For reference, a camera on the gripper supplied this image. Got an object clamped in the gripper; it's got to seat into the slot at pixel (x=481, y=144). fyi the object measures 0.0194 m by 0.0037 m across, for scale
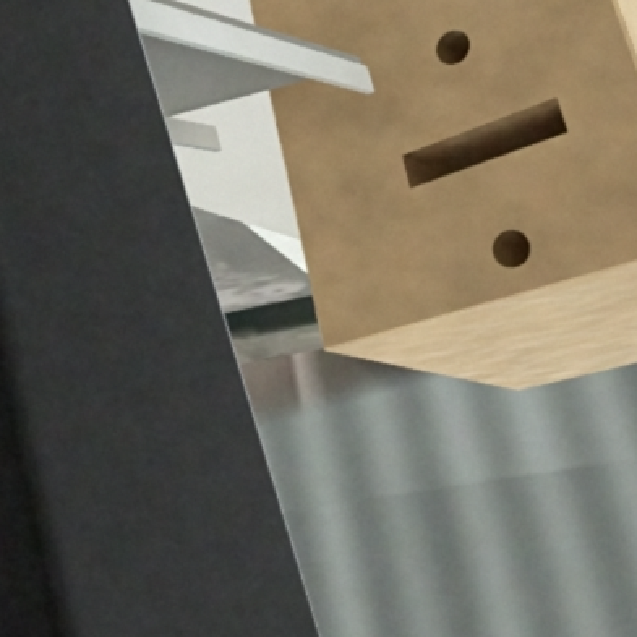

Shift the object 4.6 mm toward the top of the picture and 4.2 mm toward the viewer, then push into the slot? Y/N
No. Tilt the object's tail end 4° toward the top of the picture and 9° away from the viewer, pivoting on its leading end. Then make that move, and slide it straight in.
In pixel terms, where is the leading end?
x=287, y=107
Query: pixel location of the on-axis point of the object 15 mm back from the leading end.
x=216, y=90
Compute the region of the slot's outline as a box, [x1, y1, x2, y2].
[401, 97, 568, 188]
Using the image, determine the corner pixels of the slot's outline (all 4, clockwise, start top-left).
x=401, y=155, x=556, y=97, x=568, y=132, x=410, y=188
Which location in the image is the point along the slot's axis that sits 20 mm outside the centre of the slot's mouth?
x=394, y=106
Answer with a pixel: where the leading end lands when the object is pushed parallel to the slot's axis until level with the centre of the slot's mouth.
x=435, y=166
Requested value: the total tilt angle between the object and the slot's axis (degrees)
10
